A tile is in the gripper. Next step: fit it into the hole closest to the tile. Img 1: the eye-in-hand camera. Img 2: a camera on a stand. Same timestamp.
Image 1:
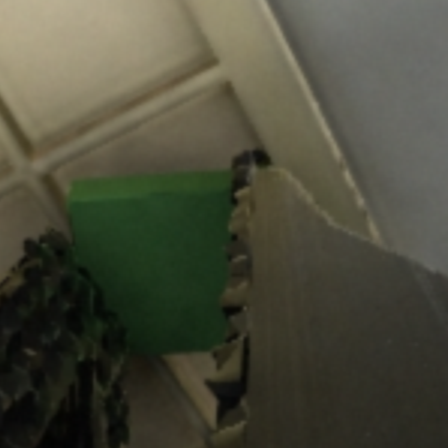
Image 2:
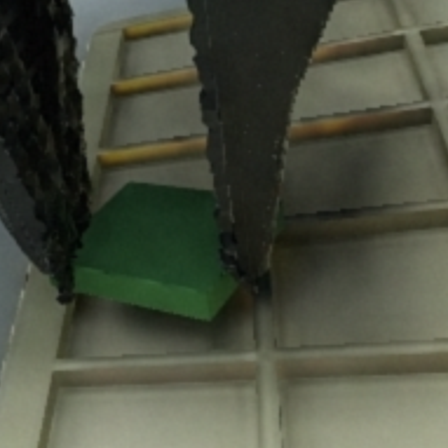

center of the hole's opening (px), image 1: [182, 215]
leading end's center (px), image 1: [182, 257]
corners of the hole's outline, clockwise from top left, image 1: [38, 176], [229, 79], [320, 252], [143, 330]
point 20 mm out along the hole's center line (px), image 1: [182, 302]
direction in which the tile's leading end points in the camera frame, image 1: [0.00, -0.56, 0.83]
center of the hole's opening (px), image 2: [156, 291]
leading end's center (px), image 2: [166, 256]
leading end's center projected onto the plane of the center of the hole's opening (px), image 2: [170, 274]
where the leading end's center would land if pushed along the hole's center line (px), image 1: [182, 243]

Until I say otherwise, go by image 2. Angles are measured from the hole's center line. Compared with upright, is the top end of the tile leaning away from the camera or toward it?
away

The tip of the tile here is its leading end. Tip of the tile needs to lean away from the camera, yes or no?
Yes

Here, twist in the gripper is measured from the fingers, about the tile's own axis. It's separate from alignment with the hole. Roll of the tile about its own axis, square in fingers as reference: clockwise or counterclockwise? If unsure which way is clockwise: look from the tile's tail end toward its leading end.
clockwise

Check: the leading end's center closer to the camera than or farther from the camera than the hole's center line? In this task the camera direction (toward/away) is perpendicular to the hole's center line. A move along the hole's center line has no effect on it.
farther

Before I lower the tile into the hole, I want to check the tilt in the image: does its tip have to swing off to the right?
Yes

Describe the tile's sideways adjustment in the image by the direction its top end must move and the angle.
Left, 3°

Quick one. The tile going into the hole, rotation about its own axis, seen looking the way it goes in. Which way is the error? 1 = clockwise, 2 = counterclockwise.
1

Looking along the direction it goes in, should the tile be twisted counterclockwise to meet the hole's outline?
Yes.

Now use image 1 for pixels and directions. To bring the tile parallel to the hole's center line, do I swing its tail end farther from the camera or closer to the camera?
closer

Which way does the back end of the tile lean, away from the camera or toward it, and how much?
Away from the camera, 5 degrees.
